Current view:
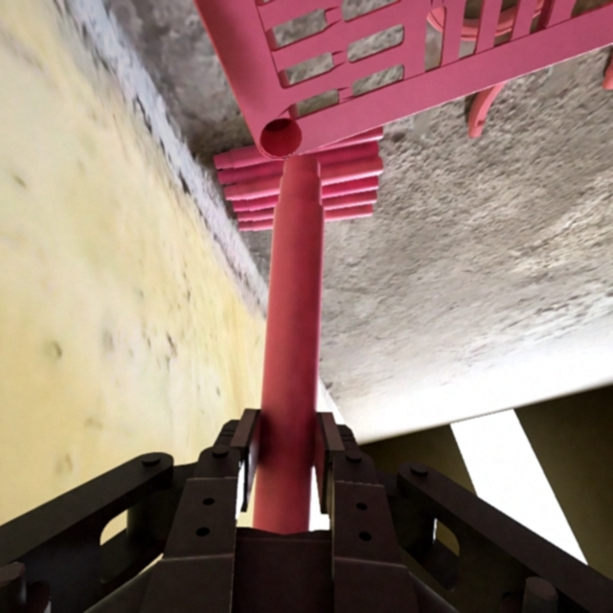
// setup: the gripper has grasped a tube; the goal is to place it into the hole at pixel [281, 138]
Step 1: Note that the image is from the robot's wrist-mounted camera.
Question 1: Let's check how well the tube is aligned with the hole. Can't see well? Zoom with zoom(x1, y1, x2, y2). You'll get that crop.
zoom(180, 90, 410, 320)
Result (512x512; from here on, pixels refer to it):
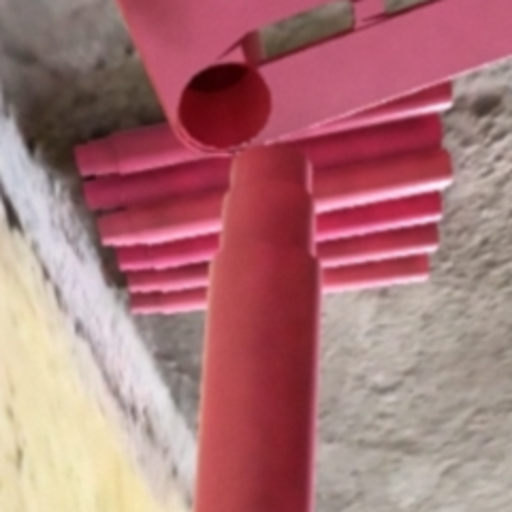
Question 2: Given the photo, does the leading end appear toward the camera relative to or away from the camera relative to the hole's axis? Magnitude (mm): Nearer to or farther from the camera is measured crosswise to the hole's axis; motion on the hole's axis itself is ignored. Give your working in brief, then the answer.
Leading end at (271, 168), hole at (225, 107)
Gap along the axis ≈ 14.9 mm
Pushed straight in, it lands at (260, 126)
Its miss has a component of 28.3 px away from the camera
Scale that way ≈ 3.86 px/mm
Offset = 28.3 / 3.86 = 7.3 mm
=> Away, 7.3 mm
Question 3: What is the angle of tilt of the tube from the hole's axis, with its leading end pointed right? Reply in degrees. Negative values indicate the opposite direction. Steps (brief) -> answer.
Leading end at (271, 168)
50 mm back along its center line: (260, 380)
If it were straight, that would be at (320, 338)
The difference has a component of 70.3 px left
At about 4.93 px/mm, that's 70.3 / 4.93 = 14.3 mm
Its tail end leans asin(14.3 / 50) = 17° that way, so its leading end points right
=> 17
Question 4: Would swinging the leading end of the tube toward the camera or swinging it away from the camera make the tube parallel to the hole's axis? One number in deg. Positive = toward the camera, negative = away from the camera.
-16
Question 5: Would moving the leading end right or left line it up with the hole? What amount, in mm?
Left, 6.5 mm
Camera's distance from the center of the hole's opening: 19.6 cm
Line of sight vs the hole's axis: 35°
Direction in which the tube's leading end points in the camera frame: [0.05, -0.98, 0.20]
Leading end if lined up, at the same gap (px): (236, 150)
